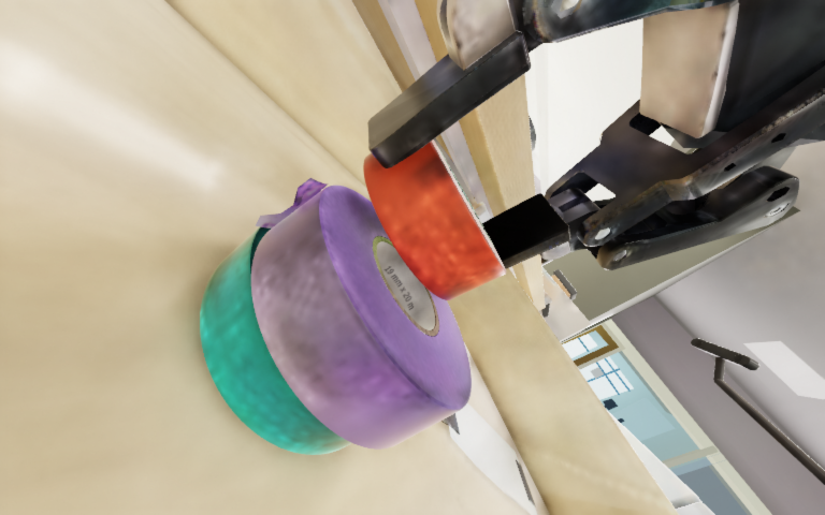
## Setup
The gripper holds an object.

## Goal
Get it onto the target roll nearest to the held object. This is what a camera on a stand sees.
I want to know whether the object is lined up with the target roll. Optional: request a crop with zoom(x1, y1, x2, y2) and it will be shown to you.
zoom(80, 15, 580, 515)
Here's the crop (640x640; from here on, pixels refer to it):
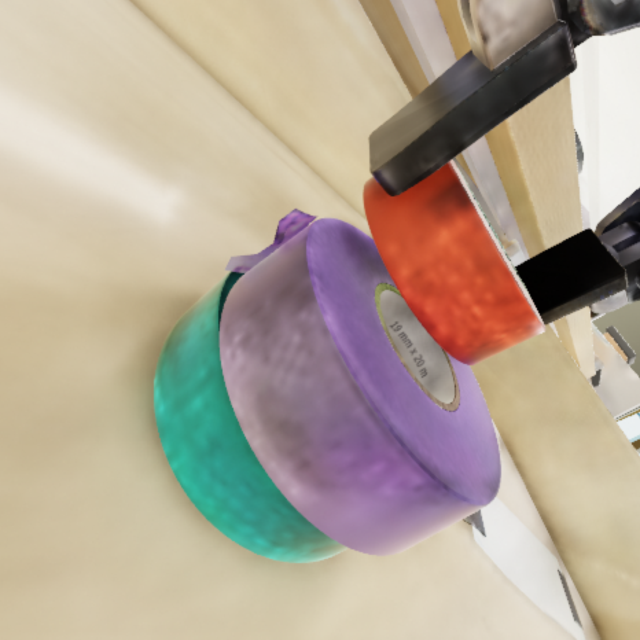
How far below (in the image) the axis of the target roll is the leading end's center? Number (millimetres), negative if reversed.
-13
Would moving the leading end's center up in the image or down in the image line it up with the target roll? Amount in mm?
Down, 13 mm
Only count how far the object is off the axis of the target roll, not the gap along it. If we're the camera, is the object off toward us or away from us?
away from us
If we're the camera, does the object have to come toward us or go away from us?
toward us
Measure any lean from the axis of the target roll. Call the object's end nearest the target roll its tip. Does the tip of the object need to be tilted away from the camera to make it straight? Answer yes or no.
no
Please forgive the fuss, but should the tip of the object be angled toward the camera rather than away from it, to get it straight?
Yes
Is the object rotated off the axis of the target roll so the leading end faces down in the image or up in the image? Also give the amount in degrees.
Up, 4°
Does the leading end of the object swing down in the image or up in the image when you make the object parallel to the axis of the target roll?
Down
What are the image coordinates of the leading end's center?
(428, 273)
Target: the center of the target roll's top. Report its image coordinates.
(421, 341)
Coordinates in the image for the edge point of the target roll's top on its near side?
(368, 403)
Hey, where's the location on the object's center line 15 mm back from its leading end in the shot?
(479, 243)
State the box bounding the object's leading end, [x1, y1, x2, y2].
[360, 180, 477, 366]
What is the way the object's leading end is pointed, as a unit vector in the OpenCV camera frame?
[-0.84, 0.46, 0.30]
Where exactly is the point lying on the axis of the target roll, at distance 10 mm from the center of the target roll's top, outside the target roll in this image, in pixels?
(456, 320)
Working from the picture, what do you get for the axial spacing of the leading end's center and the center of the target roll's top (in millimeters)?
9 mm
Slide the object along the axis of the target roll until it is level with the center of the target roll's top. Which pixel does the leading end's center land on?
(400, 292)
